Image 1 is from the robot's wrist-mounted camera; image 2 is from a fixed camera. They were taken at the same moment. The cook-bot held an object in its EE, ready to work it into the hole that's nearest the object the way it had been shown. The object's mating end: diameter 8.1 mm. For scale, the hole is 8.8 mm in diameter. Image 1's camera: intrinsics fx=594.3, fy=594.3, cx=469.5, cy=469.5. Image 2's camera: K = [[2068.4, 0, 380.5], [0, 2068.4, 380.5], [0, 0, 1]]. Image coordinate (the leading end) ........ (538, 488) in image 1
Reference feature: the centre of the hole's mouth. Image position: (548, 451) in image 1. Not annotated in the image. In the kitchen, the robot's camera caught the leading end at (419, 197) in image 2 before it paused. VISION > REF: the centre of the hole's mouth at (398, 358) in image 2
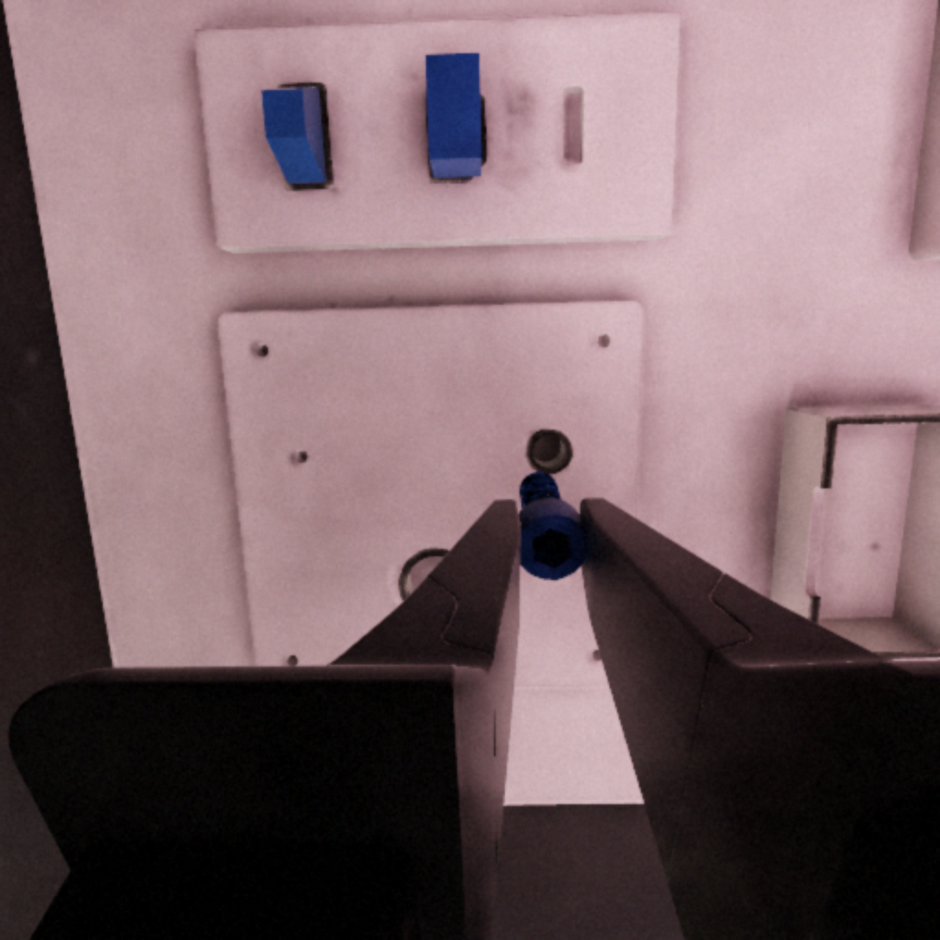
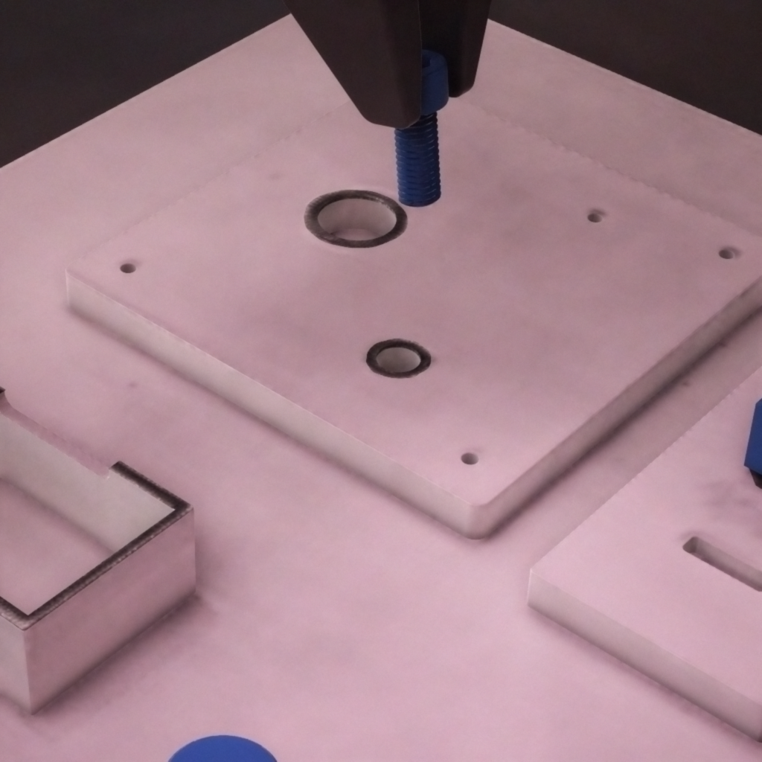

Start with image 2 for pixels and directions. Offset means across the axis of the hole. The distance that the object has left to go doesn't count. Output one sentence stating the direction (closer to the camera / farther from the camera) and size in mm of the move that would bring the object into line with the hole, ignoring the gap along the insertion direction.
Move it 6.1 mm closer to the camera.

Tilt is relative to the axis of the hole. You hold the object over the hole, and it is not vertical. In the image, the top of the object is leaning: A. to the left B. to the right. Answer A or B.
A

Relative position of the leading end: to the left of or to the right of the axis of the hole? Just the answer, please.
Right

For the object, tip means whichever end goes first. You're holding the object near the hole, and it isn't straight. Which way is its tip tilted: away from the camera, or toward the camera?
toward

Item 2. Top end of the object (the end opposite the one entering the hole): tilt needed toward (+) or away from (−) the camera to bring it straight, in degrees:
5°
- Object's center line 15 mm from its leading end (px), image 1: (544, 517)
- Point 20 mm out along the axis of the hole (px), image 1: (558, 466)
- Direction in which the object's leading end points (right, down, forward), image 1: [0.02, -0.34, 0.94]
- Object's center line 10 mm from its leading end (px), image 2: (417, 150)
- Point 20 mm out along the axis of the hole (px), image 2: (403, 276)
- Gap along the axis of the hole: 34.2 mm
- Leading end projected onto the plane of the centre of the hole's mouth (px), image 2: (411, 340)
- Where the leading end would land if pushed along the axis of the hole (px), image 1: (525, 458)

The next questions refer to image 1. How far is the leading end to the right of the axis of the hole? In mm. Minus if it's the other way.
-6.2

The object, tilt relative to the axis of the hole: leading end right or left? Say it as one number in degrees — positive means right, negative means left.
0

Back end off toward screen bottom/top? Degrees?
Toward screen bottom, 8°

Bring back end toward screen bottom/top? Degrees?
Toward screen top, 8°
